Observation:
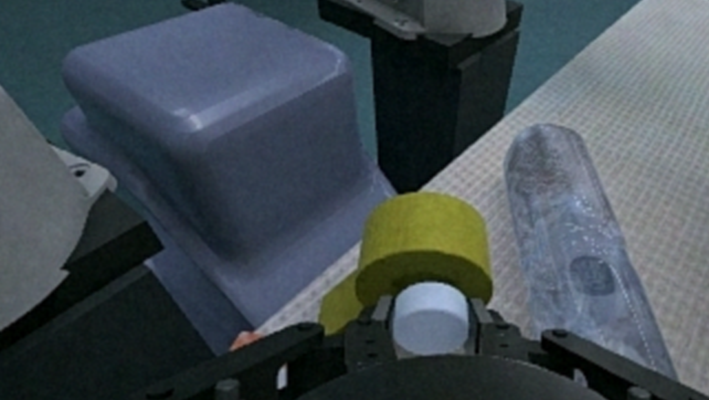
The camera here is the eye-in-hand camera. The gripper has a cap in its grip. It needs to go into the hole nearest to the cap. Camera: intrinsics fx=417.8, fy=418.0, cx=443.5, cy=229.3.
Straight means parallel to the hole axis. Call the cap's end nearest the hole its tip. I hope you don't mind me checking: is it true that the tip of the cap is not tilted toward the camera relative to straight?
Yes

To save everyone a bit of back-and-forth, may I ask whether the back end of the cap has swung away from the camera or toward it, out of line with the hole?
Toward

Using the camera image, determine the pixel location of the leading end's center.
(430, 305)

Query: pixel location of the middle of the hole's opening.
(424, 293)

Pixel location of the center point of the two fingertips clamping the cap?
(430, 323)

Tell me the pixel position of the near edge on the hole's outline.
(424, 272)

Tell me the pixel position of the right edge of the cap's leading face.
(467, 306)

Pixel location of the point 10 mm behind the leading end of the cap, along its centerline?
(430, 324)

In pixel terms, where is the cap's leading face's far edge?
(430, 328)

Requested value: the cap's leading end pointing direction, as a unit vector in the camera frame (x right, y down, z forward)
[-0.02, -0.63, 0.78]

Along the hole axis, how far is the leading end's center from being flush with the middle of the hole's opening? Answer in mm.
7.4 mm

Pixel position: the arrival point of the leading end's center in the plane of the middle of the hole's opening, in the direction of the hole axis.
(431, 291)
